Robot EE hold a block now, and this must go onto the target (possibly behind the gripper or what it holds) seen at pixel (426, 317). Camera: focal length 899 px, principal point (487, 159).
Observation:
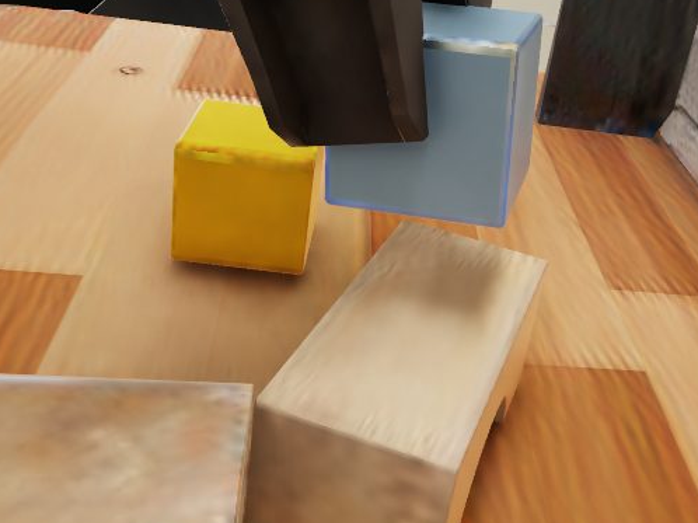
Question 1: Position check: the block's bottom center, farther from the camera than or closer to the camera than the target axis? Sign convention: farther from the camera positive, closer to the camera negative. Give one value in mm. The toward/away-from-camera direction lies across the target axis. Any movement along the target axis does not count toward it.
+15

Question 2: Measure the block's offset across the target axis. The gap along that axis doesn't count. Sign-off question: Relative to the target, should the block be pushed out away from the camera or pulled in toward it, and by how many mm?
In toward the camera, 15 mm

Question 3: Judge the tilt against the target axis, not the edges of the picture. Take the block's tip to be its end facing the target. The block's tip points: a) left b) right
b

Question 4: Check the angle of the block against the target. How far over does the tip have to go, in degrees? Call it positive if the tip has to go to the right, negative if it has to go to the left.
-6.2°

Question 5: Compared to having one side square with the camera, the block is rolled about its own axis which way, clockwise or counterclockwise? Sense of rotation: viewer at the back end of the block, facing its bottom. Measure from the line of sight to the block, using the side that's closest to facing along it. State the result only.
Clockwise

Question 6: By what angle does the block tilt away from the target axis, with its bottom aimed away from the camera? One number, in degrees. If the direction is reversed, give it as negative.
-4.5

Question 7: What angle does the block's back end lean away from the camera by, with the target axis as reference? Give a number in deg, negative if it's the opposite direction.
+4.5

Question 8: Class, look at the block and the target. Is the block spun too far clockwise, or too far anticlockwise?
anticlockwise

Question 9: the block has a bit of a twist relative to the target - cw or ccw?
ccw

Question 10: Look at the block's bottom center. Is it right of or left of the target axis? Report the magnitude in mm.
Left, 3 mm

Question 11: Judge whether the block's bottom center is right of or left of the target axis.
Left

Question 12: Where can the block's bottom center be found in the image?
(433, 187)

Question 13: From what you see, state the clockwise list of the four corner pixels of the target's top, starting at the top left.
(404, 216), (550, 258), (458, 471), (251, 400)

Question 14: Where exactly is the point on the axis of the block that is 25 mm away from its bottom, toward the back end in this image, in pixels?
(441, 45)

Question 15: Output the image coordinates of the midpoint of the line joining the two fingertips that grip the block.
(399, 109)

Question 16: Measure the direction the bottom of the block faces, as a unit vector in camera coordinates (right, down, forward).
[-0.07, 0.94, 0.34]

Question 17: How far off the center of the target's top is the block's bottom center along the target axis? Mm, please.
16 mm

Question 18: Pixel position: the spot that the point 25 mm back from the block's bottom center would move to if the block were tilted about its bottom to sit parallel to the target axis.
(457, 50)

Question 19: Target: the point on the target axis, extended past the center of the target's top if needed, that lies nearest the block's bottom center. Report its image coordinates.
(441, 232)

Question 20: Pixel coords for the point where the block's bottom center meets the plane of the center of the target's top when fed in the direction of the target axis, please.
(420, 267)
